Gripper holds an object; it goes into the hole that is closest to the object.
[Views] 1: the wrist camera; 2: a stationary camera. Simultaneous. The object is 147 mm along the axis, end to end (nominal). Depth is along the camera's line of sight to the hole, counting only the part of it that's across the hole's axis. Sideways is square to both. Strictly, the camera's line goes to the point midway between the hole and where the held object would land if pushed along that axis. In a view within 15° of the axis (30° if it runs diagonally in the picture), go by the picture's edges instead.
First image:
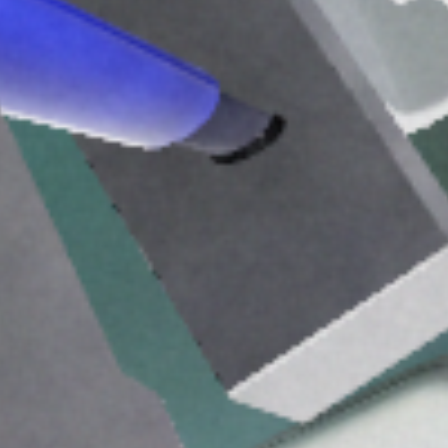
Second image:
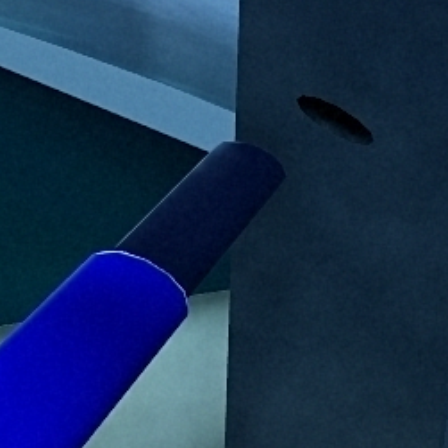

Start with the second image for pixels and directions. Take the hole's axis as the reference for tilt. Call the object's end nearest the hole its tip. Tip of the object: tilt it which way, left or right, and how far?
2° to the right
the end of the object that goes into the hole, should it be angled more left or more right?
right
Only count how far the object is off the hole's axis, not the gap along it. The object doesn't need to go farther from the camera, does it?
Yes, it does.
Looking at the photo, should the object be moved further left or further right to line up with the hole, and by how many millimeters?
Further right, 3.0 mm
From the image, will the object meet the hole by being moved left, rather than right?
No
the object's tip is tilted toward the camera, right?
no
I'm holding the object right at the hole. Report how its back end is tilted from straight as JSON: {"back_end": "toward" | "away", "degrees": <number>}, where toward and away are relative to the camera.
{"back_end": "toward", "degrees": 5}
